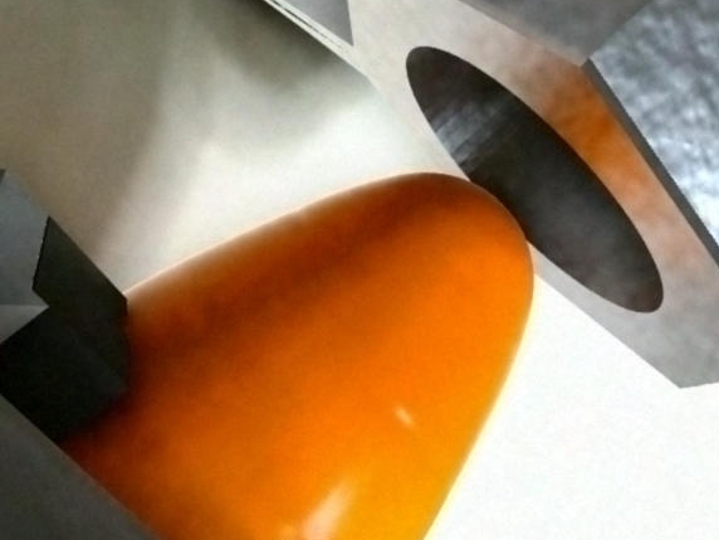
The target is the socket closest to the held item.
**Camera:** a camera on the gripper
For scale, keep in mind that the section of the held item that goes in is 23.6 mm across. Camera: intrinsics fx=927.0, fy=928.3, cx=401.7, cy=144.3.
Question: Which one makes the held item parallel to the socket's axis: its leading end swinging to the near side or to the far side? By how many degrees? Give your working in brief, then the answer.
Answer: If it were straight, the held item would be seen about 76° from end-on
It's seen about 78° from end-on
Its back end leans 78 - 76 = 2° to the far side, so its leading end points to the near side
=> 2° to the far side
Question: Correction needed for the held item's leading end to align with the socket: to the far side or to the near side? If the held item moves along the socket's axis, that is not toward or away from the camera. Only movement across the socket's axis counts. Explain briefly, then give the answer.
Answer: Leading end at x=502, y=208, socket at x=525, y=182
Gap along the axis ≈ 1.0 mm
Pushed straight in, it lands at x=510, y=200
Its miss has a component of 23.3 px to the far side
Scale that way ≈ 2.96 px/mm
Offset = 23.3 / 2.96 = 7.9 mm
=> near side
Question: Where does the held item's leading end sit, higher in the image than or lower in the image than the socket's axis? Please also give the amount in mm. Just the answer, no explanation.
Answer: 0.3 mm lower
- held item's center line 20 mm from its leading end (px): x=338, y=360
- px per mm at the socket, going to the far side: 3.3
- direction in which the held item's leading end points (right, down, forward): [0.74, -0.65, 0.18]
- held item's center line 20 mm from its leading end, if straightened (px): x=339, y=362
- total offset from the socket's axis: 7.9 mm
